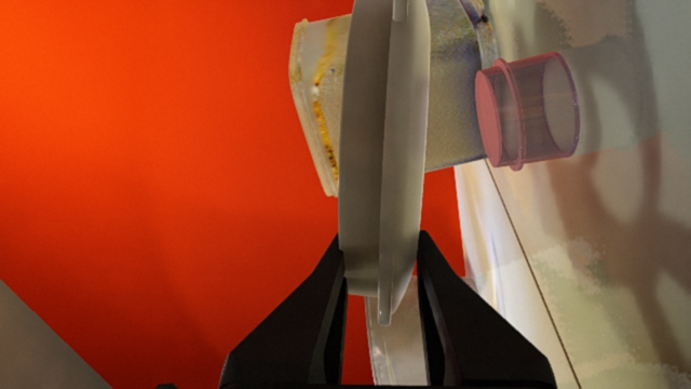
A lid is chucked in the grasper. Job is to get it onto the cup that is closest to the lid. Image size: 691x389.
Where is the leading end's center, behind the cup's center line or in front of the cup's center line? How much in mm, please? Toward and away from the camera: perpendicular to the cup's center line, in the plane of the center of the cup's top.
Unclear from this view: somewhere between 7.0 mm in front and 4.0 mm behind. A closer look or another angle would help.
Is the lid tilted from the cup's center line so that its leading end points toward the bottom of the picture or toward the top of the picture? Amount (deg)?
down, 14 degrees
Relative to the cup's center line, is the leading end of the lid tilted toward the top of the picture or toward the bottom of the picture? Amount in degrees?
down, 14 degrees
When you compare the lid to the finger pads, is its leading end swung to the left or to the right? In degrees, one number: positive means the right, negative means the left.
85
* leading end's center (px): (420, 146)
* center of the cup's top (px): (486, 119)
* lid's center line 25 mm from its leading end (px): (361, 144)
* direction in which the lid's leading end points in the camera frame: [0.99, 0.06, -0.12]
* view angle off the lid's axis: 88 degrees
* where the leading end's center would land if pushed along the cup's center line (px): (489, 133)
